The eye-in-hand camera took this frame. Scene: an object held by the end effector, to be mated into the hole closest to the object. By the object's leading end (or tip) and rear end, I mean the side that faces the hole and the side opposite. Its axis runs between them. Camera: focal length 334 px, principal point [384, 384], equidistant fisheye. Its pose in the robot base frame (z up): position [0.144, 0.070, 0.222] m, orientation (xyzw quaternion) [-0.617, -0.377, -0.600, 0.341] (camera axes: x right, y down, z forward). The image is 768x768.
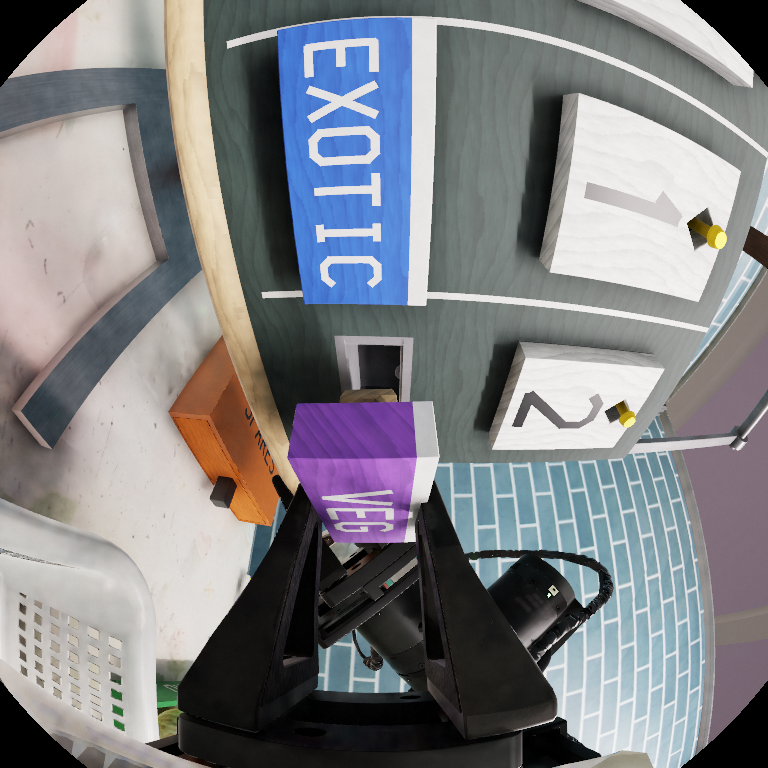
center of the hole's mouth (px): [375, 387]
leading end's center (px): [371, 421]
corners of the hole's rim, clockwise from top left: [345, 344], [402, 346], [399, 422], [353, 420]
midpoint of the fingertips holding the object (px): [369, 486]
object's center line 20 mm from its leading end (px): [370, 469]
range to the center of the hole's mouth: 13.3 cm
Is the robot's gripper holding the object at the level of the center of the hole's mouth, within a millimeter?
no
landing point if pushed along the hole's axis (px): [374, 390]
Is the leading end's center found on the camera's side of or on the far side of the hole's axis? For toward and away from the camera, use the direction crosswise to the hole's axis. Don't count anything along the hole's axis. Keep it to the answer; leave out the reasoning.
far side
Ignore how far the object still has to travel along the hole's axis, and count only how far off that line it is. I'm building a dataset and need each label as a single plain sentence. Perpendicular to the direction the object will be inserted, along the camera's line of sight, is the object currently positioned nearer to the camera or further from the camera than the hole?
It is positioned further from the camera.
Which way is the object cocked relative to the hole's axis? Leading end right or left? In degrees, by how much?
5° left
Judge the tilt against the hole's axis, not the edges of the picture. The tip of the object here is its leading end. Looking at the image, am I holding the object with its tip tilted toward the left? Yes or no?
Yes
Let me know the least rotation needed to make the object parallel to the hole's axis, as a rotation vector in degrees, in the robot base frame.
[4, 1, -5]
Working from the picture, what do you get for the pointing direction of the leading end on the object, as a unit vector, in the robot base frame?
[-0.34, 0.94, -0.07]
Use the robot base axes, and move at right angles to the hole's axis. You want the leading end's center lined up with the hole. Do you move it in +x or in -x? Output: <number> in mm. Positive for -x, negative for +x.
1.8
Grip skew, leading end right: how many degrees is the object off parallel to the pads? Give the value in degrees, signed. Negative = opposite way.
0
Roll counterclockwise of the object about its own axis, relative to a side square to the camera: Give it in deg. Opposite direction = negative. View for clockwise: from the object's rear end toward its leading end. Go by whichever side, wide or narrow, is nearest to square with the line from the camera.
3
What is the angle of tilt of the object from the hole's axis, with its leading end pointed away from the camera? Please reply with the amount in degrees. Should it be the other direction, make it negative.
-5
